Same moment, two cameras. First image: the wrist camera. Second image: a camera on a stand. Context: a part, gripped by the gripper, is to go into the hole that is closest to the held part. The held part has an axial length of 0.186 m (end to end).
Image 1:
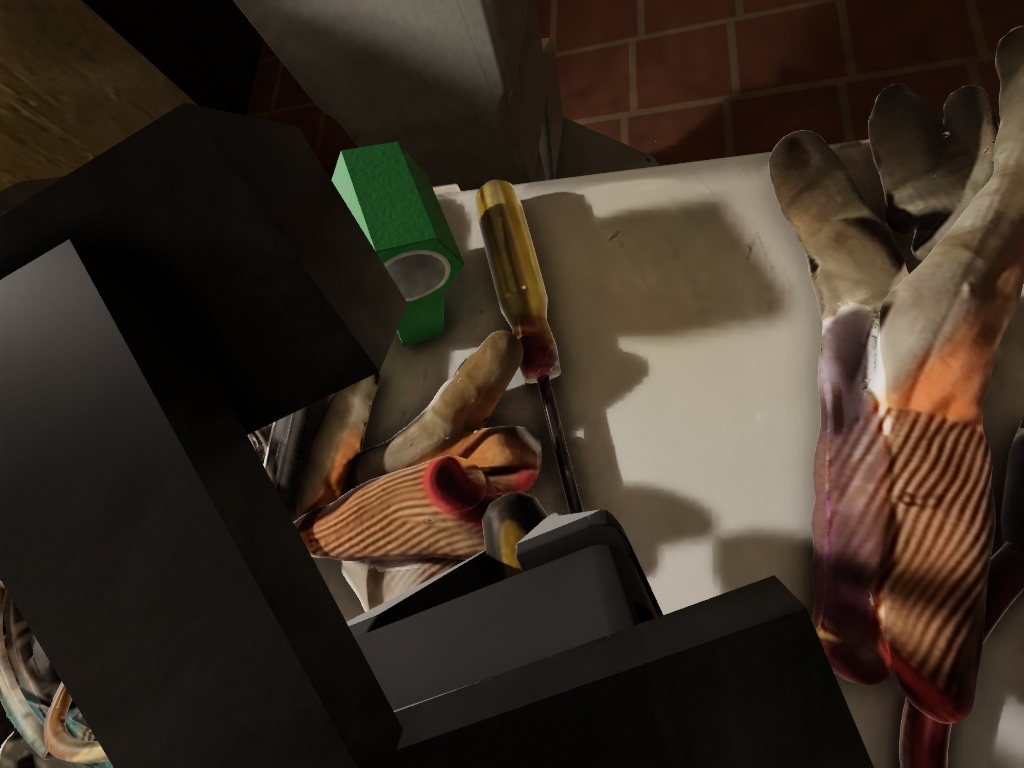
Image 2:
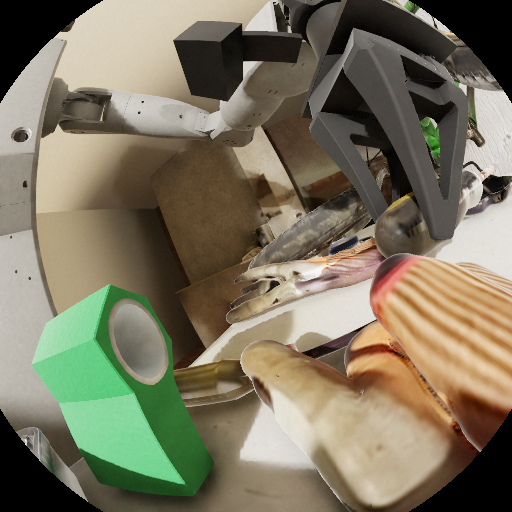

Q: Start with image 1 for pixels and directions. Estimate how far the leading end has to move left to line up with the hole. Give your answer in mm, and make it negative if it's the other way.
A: 3.6
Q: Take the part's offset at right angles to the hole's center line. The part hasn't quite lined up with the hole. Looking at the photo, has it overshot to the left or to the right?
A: It has overshot to the right.
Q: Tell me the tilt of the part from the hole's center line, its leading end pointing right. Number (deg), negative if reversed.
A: -1
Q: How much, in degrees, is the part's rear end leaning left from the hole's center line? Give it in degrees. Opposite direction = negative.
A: -1
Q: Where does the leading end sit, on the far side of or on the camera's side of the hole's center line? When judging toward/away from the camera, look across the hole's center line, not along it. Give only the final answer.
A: Far side
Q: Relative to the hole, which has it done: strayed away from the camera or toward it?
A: away
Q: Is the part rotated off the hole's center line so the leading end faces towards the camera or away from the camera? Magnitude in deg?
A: 0°
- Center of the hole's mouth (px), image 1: [412, 277]
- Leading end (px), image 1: [503, 495]
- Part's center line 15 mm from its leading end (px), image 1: [518, 534]
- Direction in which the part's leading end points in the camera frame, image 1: [-0.38, -0.87, 0.30]
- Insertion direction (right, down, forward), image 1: [-0.37, -0.88, 0.29]
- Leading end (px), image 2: [383, 245]
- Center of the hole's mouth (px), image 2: [141, 340]
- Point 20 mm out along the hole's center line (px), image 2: [184, 323]
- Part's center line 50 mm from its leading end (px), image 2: [441, 207]
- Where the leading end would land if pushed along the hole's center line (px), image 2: [152, 352]
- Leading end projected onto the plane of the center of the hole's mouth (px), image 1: [423, 282]
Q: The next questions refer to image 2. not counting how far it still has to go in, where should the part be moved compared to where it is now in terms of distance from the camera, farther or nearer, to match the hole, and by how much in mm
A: nearer, 3.3 mm
